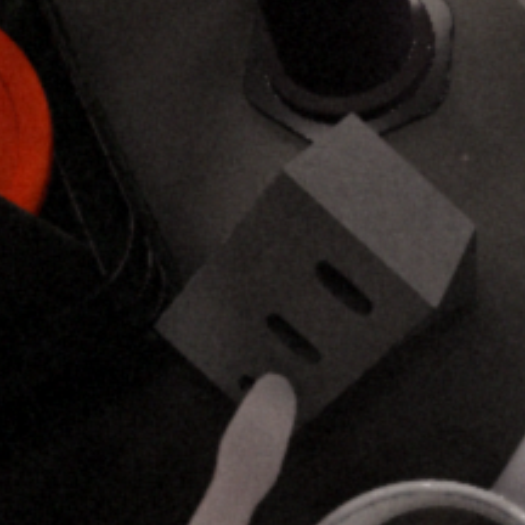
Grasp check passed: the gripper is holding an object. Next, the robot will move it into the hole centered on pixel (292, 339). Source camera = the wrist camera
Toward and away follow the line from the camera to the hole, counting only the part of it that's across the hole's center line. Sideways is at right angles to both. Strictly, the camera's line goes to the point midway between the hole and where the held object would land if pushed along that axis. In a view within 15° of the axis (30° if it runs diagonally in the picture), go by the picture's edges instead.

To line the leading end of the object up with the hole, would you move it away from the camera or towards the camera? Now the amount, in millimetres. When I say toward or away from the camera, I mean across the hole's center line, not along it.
towards, 8 mm
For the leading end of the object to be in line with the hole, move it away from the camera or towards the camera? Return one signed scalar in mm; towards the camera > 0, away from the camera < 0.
8
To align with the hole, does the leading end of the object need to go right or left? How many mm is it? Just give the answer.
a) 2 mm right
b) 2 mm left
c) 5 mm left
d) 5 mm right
c
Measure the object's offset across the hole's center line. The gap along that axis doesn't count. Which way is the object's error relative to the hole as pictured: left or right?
Right
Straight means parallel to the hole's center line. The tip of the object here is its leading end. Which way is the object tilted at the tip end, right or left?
Left
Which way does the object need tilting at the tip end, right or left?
Right
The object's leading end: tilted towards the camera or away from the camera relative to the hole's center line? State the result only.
away
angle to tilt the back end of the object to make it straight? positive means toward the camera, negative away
-23°
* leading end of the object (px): [283, 380]
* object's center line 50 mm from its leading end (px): [258, 440]
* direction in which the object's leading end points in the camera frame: [0.02, -0.06, 1.00]
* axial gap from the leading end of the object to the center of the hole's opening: 8 mm
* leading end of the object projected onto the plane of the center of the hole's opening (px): [293, 366]
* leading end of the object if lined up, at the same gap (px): [281, 353]
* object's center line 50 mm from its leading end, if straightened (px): [205, 487]
